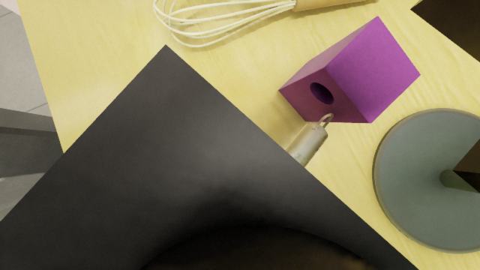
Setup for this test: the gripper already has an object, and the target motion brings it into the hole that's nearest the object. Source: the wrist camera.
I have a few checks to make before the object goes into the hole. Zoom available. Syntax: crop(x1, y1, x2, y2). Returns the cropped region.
crop(240, 30, 380, 170)
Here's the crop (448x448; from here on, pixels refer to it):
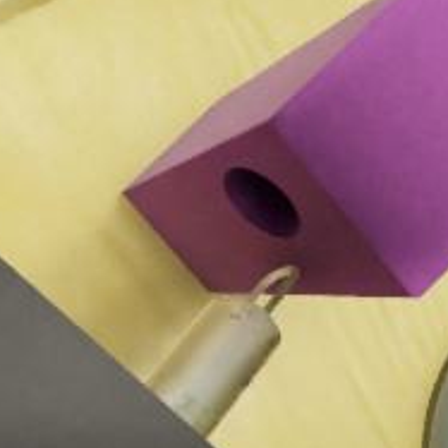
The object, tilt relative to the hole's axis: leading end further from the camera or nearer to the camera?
further
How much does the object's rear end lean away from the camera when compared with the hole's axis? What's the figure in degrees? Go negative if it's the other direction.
-14.1
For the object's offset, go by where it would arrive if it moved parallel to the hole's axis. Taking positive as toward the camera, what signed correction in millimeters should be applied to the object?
+12 mm
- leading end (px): [287, 268]
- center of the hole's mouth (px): [260, 203]
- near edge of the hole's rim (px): [275, 184]
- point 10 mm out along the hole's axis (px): [228, 234]
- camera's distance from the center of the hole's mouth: 14.8 cm
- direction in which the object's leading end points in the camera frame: [0.66, -0.70, 0.28]
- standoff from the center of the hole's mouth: 2 mm
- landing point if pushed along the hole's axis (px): [292, 263]
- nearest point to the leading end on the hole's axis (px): [255, 208]
